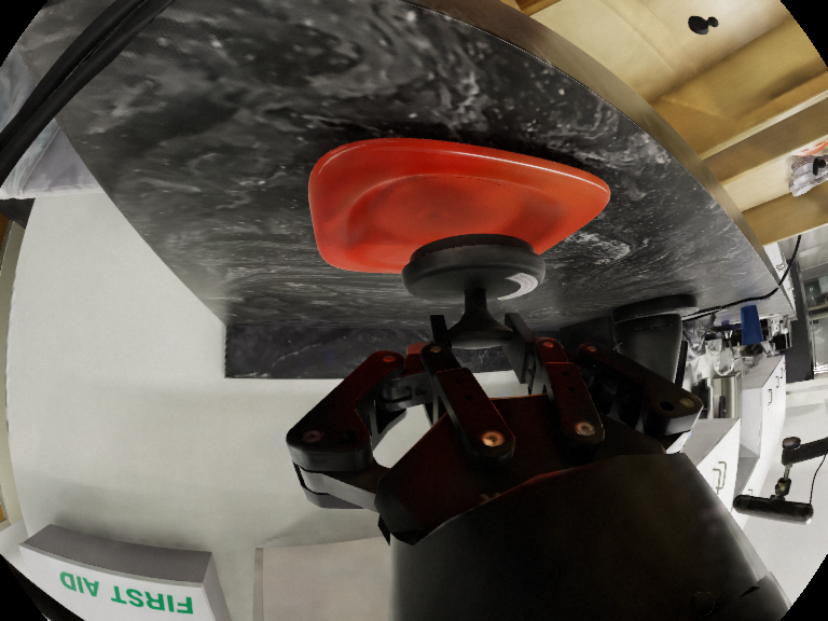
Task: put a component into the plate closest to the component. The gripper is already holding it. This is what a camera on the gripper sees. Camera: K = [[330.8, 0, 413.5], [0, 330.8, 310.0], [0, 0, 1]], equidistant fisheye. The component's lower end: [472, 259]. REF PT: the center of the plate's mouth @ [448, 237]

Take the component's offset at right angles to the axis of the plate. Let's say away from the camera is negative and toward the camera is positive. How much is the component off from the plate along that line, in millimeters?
+7.2 mm
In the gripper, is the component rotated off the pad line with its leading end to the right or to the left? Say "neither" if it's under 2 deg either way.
neither
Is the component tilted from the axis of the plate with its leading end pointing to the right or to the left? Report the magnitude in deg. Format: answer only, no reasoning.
right, 1 deg
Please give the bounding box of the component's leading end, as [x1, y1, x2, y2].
[409, 233, 534, 278]
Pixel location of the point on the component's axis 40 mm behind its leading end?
[477, 334]
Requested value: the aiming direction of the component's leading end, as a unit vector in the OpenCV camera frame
[-0.03, -0.98, 0.20]
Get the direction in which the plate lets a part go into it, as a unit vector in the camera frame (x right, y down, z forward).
[-0.04, -0.98, 0.19]
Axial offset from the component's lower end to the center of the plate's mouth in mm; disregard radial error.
17.0 mm
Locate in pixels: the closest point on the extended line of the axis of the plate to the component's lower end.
[451, 265]
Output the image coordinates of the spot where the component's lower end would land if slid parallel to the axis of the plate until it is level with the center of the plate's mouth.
[469, 230]
